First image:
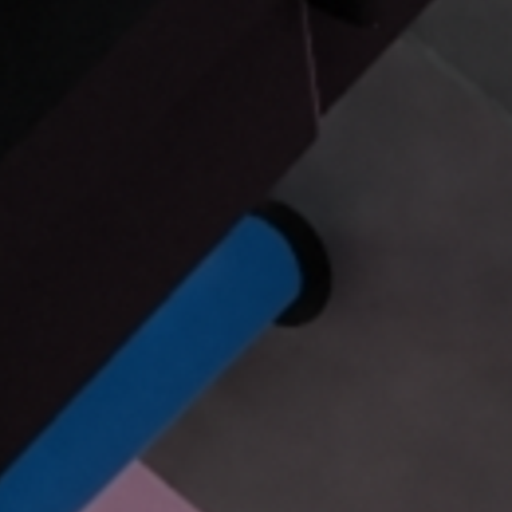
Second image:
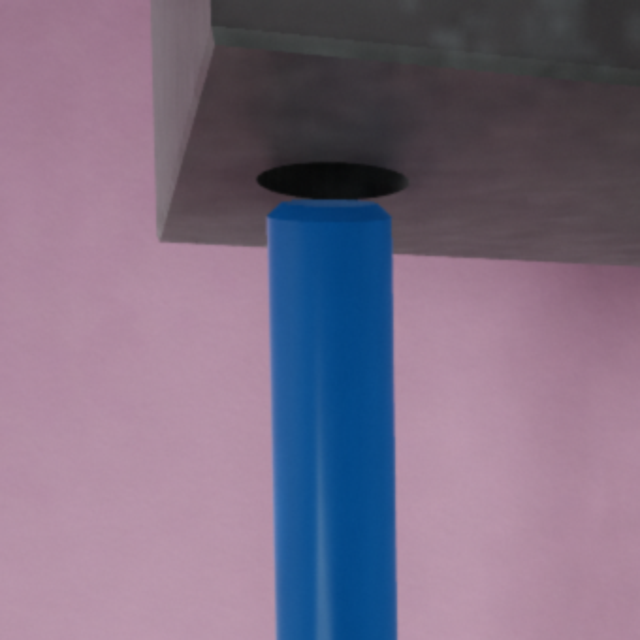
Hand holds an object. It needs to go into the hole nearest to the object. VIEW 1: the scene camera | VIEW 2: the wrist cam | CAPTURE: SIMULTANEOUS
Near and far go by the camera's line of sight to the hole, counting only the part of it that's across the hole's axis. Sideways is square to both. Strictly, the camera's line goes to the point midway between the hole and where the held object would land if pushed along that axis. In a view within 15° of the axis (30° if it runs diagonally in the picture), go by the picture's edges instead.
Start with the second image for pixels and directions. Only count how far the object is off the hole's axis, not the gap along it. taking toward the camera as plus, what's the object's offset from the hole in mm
+1.6 mm
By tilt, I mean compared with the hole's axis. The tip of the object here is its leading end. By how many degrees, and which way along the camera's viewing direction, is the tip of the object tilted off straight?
17° toward the camera
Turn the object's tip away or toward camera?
away
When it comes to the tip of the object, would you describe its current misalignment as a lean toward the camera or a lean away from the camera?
Toward
